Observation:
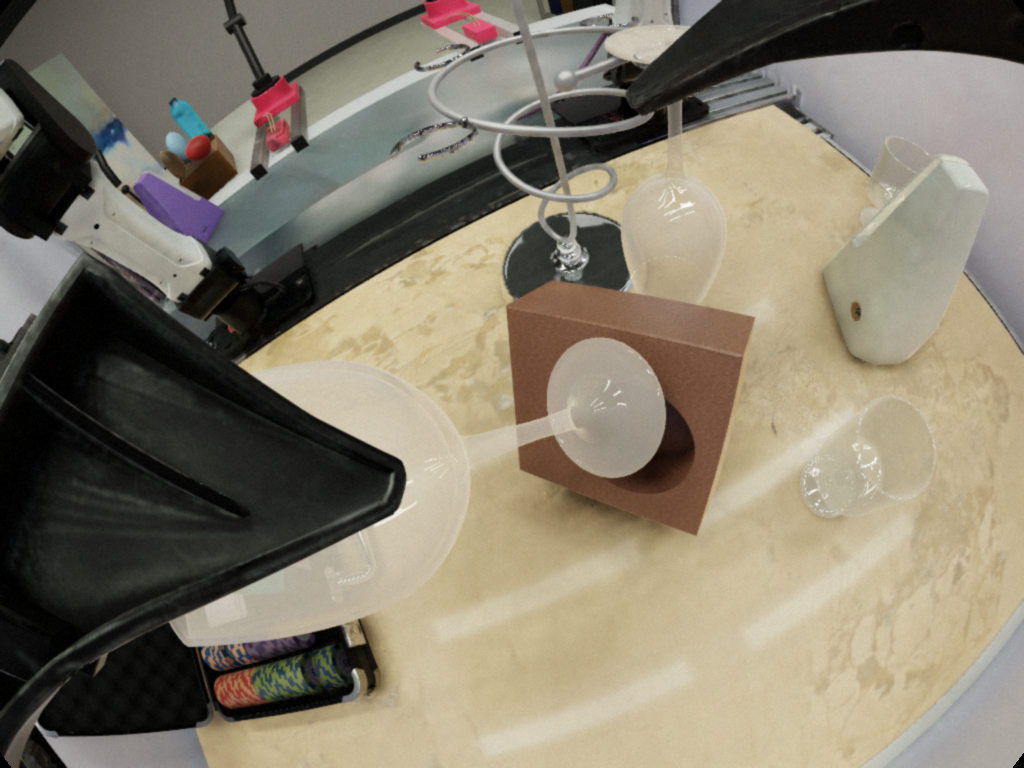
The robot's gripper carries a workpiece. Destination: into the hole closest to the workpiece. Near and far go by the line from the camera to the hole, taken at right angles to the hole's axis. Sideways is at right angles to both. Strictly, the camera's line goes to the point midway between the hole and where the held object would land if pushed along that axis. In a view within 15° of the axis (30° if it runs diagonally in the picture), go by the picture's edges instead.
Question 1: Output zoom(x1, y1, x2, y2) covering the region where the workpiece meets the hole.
zoom(140, 110, 740, 710)
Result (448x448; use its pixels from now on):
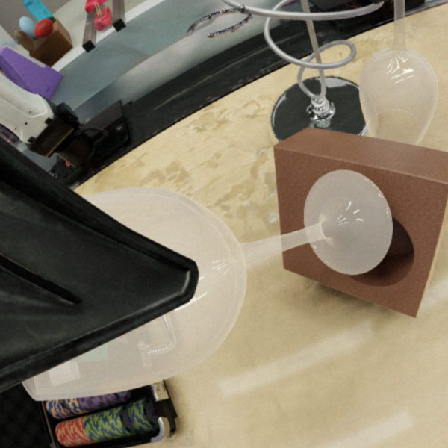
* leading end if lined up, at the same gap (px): [358, 260]
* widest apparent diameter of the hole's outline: 98 px
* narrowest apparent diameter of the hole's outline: 74 px
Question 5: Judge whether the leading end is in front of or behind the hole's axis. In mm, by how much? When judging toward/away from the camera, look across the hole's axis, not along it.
in front, 22 mm
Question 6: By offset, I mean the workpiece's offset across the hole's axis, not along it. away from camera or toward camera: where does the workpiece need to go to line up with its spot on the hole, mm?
away from camera, 22 mm
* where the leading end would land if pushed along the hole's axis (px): [355, 211]
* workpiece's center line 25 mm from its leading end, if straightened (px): [329, 242]
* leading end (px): [346, 222]
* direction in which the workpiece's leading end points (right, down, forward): [0.72, -0.13, 0.68]
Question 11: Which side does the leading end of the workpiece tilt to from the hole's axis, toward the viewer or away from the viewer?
away
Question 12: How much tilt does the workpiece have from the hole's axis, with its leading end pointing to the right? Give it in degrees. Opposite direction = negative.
17
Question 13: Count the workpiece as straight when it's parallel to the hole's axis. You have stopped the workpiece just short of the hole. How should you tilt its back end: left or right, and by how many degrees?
Right, 17°
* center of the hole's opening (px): [366, 248]
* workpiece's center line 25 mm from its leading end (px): [323, 230]
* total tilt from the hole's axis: 20°
